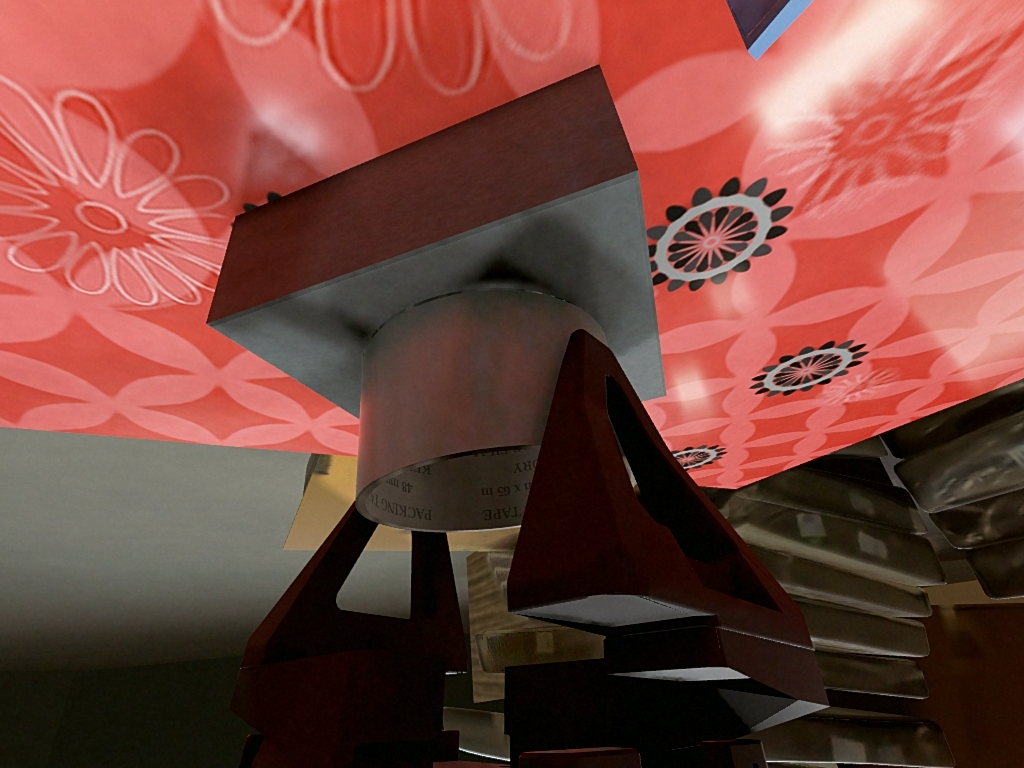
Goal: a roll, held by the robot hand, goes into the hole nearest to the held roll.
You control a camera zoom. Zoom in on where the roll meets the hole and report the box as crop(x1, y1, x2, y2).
crop(210, 160, 690, 640)
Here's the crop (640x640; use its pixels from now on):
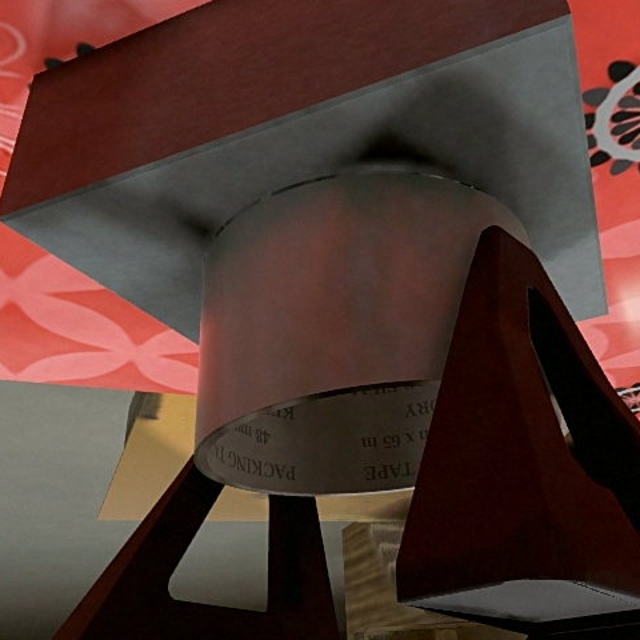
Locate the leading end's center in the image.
(370, 280)
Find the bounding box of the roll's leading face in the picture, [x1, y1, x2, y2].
[203, 174, 528, 349]
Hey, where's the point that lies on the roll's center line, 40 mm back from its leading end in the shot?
(385, 430)
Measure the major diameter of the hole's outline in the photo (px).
324 px
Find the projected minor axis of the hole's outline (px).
174 px
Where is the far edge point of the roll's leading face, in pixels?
(376, 347)
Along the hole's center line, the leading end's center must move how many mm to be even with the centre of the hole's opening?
3.0 mm
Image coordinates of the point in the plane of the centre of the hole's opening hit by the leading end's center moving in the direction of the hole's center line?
(369, 270)
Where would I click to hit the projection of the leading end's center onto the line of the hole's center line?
(369, 287)
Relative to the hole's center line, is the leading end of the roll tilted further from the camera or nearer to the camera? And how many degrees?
Nearer, 0.3 degrees
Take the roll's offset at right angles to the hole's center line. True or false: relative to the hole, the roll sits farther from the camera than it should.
False
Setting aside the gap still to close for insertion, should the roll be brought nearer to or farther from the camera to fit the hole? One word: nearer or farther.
farther
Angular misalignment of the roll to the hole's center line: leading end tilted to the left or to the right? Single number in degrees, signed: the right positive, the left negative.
-0.6
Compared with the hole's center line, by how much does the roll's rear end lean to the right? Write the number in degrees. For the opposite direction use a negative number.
0.6
